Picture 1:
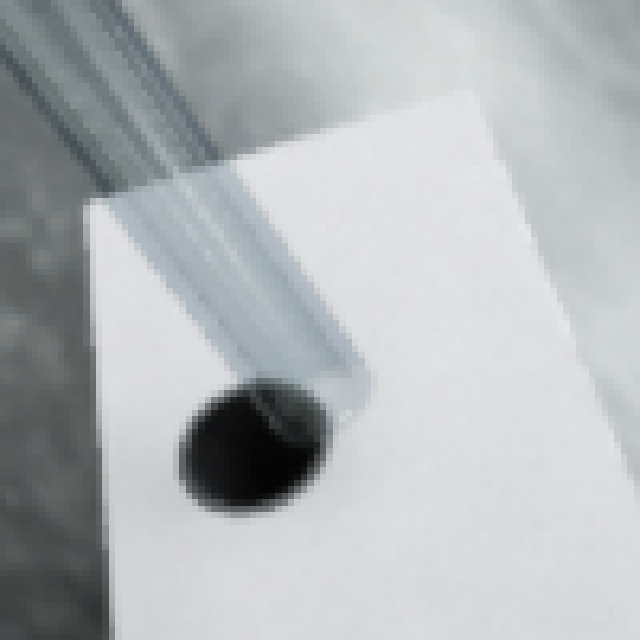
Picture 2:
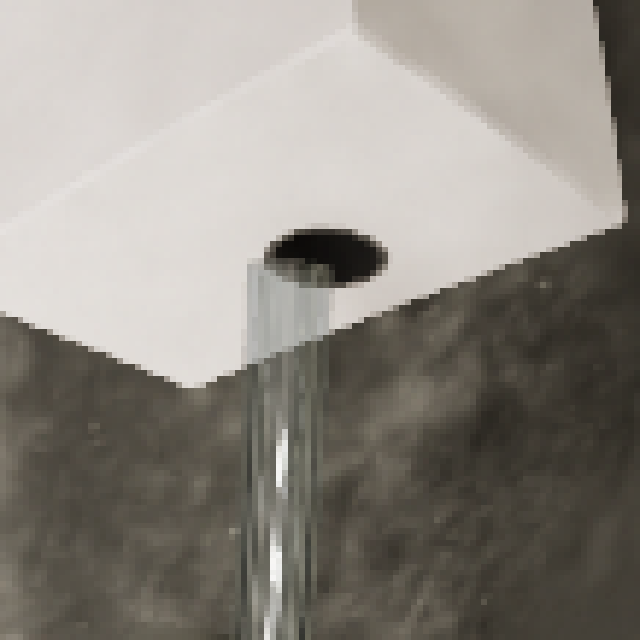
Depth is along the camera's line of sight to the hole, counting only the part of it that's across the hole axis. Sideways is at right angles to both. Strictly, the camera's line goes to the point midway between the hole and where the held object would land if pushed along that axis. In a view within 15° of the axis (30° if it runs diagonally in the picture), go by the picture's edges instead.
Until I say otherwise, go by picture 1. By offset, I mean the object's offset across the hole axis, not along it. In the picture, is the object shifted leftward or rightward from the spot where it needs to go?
It's shifted rightward.

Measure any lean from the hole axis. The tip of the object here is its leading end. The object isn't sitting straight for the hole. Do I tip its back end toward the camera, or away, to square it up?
Toward

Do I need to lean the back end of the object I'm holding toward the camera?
Yes.

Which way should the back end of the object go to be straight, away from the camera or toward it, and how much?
Toward the camera, 21 degrees.

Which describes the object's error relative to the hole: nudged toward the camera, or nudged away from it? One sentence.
It's nudged toward the camera.

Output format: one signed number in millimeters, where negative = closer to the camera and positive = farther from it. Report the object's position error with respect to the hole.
-2

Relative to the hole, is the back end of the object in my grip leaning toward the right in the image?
No

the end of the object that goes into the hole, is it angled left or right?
right

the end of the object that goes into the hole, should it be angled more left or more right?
left
